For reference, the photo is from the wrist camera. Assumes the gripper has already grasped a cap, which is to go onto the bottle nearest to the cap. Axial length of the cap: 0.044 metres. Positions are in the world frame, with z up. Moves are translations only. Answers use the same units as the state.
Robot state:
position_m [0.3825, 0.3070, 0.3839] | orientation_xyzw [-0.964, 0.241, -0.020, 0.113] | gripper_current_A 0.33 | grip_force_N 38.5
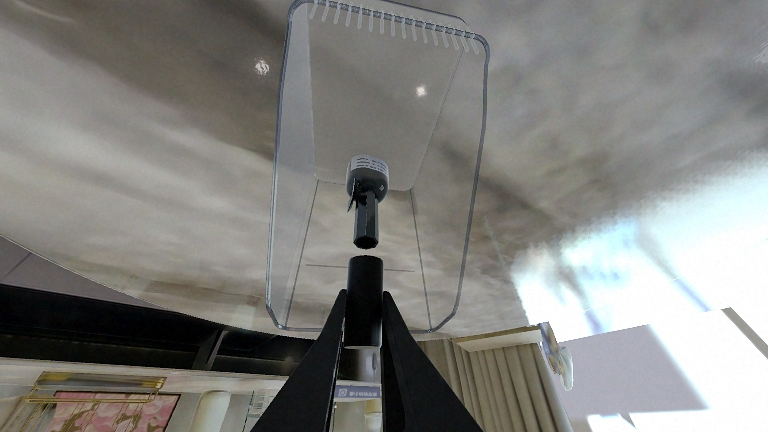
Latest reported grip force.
38.5 N
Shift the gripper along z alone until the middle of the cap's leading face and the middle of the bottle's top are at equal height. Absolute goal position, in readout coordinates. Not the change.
[0.3825, 0.3070, 0.3698]
